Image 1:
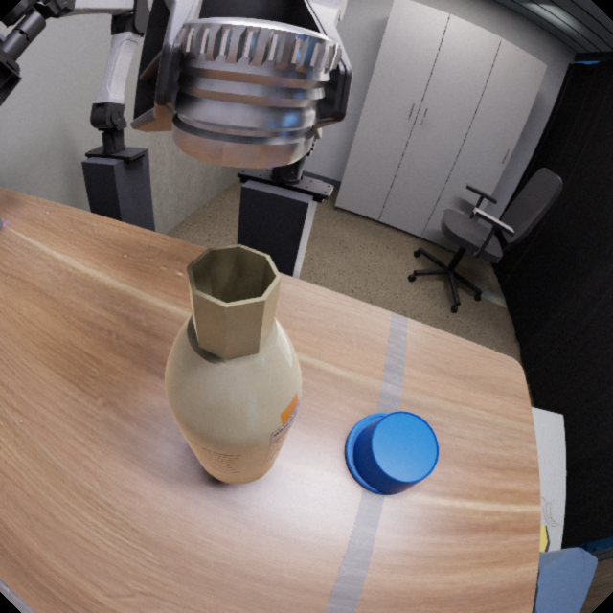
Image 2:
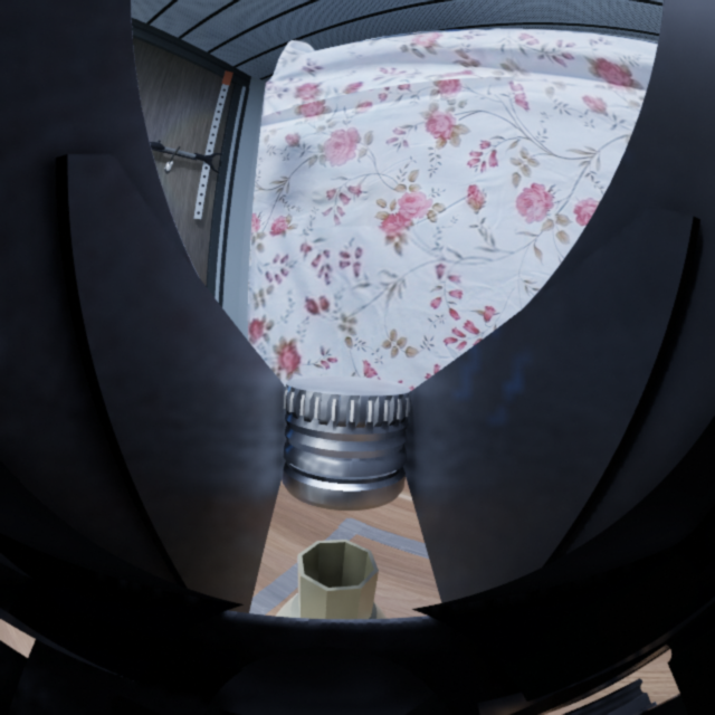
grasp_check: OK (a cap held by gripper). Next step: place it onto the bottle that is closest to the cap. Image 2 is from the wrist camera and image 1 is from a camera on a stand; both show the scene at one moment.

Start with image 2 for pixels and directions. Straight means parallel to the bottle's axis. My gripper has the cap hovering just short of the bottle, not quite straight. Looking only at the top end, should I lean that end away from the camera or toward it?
Toward the camera.
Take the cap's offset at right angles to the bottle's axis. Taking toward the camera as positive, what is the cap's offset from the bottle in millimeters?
7 mm
